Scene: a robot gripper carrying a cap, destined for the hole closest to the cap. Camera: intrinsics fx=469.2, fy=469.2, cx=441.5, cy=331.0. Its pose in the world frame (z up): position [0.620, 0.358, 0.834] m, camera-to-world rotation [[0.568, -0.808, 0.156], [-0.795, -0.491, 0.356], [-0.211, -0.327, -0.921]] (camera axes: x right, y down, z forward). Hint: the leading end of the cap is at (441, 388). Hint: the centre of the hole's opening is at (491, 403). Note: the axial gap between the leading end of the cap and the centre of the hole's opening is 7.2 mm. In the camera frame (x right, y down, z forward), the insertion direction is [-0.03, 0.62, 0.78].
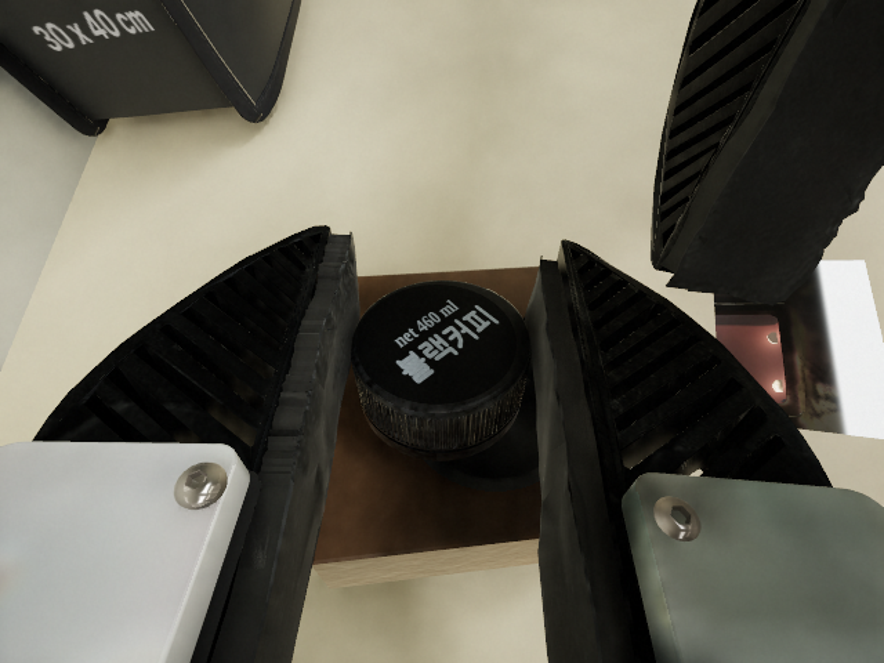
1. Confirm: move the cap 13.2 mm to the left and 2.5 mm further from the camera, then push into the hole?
No. That move goes the wrong way. Tilt the cap's rear end 2° to the right and 4° nearer to the camera, pivoting on its leading end. Move the cap 13.2 mm to the right and 2.5 mm further from the camera. Then slide it straight in.

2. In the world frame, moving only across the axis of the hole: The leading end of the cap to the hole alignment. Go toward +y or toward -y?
-y

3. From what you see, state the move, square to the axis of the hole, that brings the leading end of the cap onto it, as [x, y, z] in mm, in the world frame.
[7.7, -10.5, -3.4]

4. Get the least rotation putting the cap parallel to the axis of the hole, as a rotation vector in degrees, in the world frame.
[3, -2, -1]
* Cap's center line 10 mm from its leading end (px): (441, 363)
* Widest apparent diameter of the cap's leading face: 160 px
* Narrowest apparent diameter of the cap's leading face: 130 px
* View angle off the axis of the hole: 31°
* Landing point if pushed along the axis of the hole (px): (440, 403)
